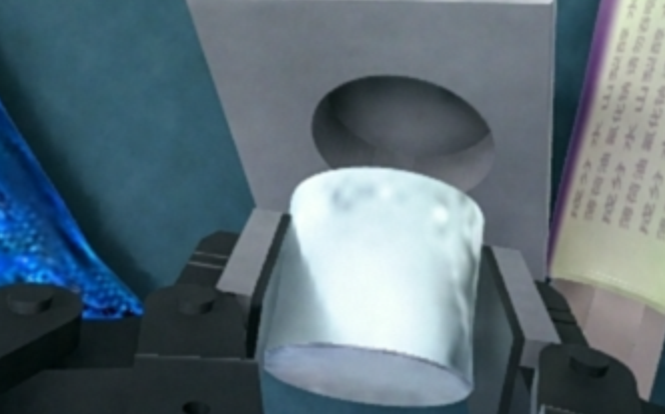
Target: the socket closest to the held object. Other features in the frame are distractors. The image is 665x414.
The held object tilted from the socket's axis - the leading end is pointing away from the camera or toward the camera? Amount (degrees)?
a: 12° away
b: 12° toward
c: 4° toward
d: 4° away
b
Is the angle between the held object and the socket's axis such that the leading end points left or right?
Left
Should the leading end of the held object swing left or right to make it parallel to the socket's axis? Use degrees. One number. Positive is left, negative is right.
-5
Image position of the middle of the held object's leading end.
(387, 211)
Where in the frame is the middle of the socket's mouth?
(401, 142)
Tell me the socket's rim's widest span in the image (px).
185
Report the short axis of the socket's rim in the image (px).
122
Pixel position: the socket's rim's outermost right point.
(492, 163)
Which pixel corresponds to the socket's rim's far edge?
(389, 198)
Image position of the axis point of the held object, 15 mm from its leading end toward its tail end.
(377, 291)
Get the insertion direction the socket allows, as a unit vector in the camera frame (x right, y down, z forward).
[0.20, -0.70, 0.69]
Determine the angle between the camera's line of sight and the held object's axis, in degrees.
65
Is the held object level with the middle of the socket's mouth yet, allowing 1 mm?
No
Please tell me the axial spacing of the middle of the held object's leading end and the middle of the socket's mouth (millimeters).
17.1
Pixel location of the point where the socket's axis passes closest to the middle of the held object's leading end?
(385, 212)
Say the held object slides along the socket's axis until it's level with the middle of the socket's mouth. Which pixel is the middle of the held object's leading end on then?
(402, 141)
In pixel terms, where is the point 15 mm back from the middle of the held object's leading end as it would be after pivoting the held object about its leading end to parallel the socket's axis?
(371, 282)
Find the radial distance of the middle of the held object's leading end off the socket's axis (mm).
0.5
